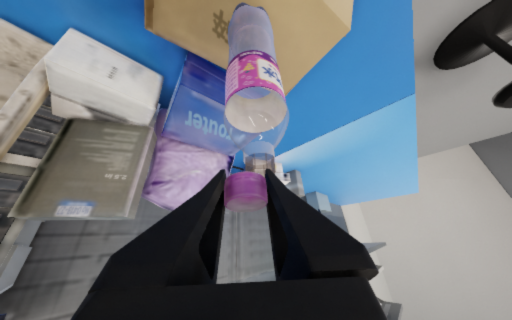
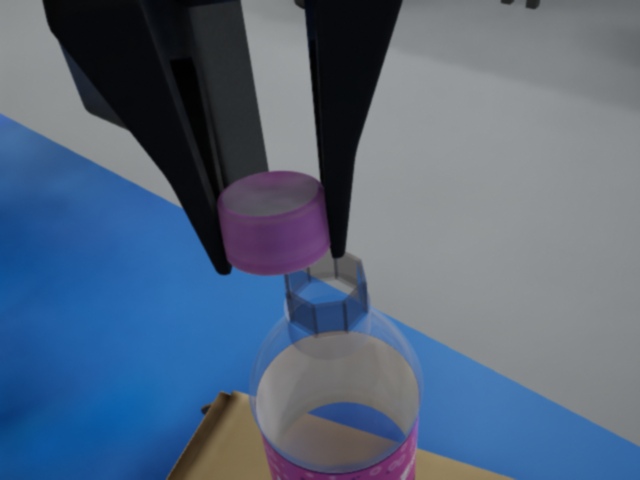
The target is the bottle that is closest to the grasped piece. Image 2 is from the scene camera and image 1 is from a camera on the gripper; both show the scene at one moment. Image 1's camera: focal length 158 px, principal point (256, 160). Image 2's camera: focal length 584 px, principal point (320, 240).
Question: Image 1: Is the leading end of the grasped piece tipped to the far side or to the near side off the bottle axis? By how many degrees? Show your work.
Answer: If it were straight, the grasped piece would be seen about 71° from end-on
It's seen about 60° from end-on
Its tail end leans 71 - 60 = 11° to the near side, so its leading end points to the far side
Final answer: 11° to the far side

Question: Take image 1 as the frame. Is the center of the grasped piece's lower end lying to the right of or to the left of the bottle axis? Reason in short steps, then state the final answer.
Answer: Leading end at (245, 182), bottle at (260, 174)
Gap along the axis ≈ 8.6 mm
Pushed straight on, it lands at (245, 171)
Its miss has a component of 15.1 px left
Scale that way ≈ 1.3 px/mm
Offset = 15.1 / 1.3 = 11.6 mm
Final answer: left

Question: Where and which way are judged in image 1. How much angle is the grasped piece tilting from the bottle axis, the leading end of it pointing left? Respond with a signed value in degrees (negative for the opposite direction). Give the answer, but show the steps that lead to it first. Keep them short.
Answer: Leading end at (245, 182)
10 mm back along its center line: (245, 195)
If it were straight, that would be at (245, 196)
The difference has a component of 0.2 px right
At about 1.44 px/mm, that's 0.2 / 1.44 = 0.1 mm
Its tail end leans asin(0.1 / 10) = 1° that way, so its leading end points left
Final answer: 1

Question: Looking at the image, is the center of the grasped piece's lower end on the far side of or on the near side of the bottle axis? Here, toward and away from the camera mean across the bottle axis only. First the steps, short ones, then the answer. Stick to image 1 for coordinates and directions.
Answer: Image 1: leading end at (245, 182), bottle at (260, 174)
Image 2: leading end at (278, 245), bottle at (324, 275)
Let g be the gap along the axis, d the offset away from image 1's camera, and s the offset to the right in image 1
s ≈ -11.6 mm
In image 1 it looks 5.5 mm out along the axis: 0.93 g + 0.37 d + 0.02 s = 5.5
In image 2 it looks 9.8 mm out along the axis: 0.69 g - 0.72 d + 0.06 s = 9.8
Solving: g = 8.7 mm, d = -6.3 mm
Final answer: near side
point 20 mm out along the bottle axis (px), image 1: (262, 199)
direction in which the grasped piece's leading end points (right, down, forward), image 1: [-0.07, -0.79, 0.61]
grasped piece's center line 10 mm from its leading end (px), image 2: (273, 214)
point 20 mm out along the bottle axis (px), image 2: (318, 223)
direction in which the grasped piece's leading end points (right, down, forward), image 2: [0.09, 0.85, 0.52]
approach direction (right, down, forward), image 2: [0.08, 0.73, 0.68]
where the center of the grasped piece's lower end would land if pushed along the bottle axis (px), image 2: (281, 266)

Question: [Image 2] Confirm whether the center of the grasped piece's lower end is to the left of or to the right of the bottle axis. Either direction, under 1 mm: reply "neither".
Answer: left
